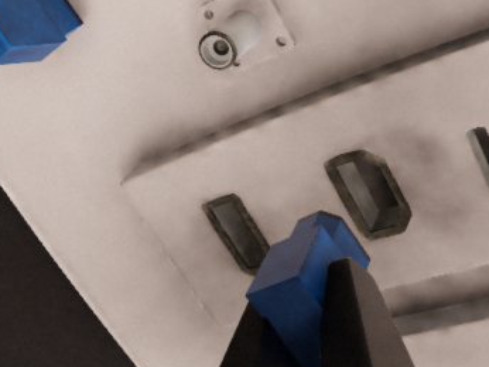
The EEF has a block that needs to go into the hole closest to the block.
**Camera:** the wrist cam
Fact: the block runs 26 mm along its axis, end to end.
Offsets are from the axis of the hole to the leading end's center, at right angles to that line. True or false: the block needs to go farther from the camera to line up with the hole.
False
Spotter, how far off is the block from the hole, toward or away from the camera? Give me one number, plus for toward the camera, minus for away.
-1.8 mm
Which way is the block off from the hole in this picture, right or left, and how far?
Left, 2.1 mm
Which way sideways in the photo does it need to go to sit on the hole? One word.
right
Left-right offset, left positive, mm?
2.1 mm
